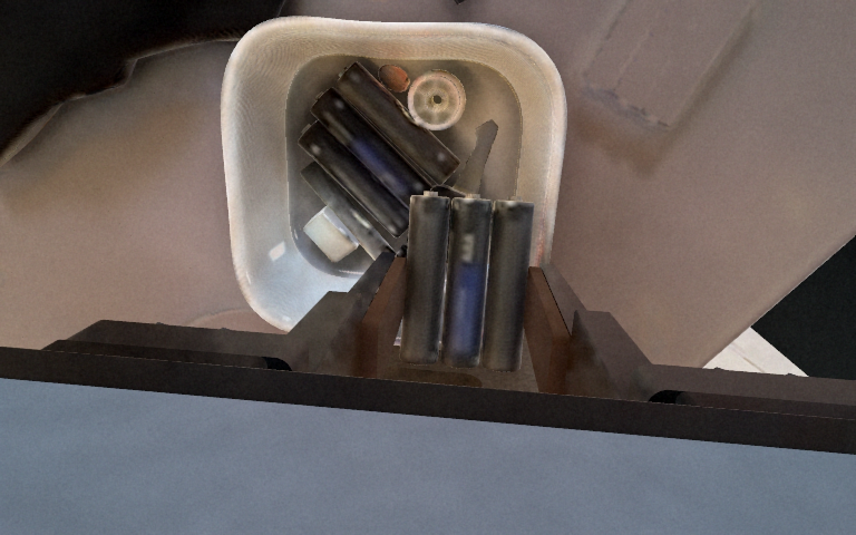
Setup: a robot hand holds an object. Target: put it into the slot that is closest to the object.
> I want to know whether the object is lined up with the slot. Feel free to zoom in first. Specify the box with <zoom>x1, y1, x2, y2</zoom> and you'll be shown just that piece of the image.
<zoom>270, 150, 620, 500</zoom>
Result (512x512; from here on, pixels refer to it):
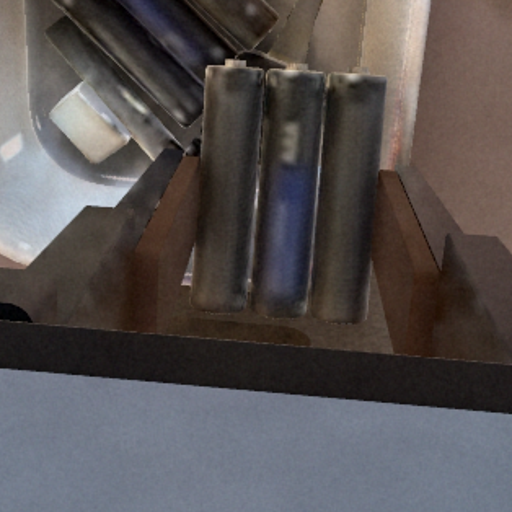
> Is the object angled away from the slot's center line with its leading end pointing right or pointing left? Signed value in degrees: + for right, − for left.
0
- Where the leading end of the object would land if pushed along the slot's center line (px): (273, 366)
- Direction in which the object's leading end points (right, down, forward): [-0.07, 0.99, 0.13]
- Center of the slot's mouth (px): (225, 335)
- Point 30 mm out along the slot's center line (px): (233, 194)
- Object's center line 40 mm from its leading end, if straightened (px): (295, 97)
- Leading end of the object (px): (277, 313)
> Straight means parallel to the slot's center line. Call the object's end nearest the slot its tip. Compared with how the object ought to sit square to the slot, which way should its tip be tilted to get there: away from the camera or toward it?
Away from the camera
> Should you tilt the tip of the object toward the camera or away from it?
away
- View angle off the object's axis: 73 degrees
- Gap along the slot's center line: 11 mm
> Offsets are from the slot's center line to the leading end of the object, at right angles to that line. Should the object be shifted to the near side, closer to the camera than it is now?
No
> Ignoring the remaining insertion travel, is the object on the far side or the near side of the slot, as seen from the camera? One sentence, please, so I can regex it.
It is on the near side.
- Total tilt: 14 degrees
